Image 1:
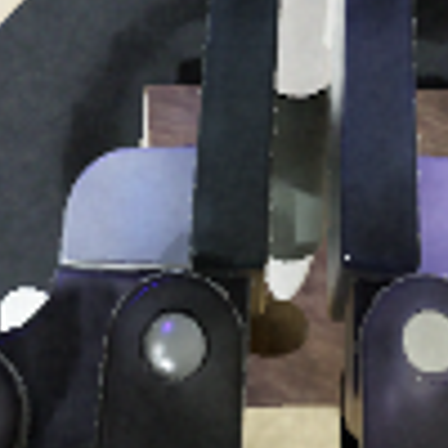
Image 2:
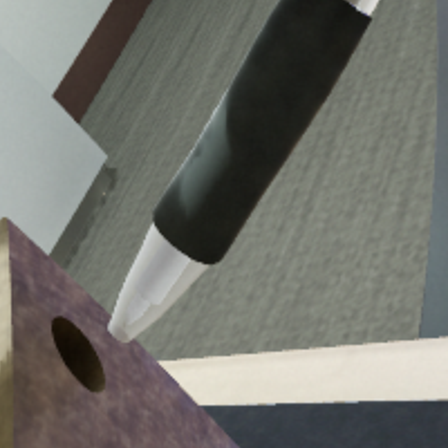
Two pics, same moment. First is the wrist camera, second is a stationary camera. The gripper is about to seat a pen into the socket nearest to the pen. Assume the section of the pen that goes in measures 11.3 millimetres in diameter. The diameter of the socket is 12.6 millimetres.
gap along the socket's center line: 7.4 mm
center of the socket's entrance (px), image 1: (268, 324)
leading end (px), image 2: (118, 333)
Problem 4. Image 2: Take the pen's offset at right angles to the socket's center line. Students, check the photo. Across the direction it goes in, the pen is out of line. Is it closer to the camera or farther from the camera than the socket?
Closer
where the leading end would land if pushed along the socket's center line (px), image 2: (78, 360)
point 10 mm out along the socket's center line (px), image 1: (274, 273)
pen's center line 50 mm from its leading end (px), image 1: (298, 89)
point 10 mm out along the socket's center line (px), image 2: (133, 318)
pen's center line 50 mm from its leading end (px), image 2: (316, 27)
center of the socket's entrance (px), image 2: (79, 354)
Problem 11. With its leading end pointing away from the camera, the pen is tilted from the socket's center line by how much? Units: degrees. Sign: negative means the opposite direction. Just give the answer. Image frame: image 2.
+7.4
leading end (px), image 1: (283, 288)
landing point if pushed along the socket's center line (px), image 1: (279, 326)
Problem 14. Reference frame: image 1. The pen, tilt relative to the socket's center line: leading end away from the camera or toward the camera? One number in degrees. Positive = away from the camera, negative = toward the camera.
+19.9
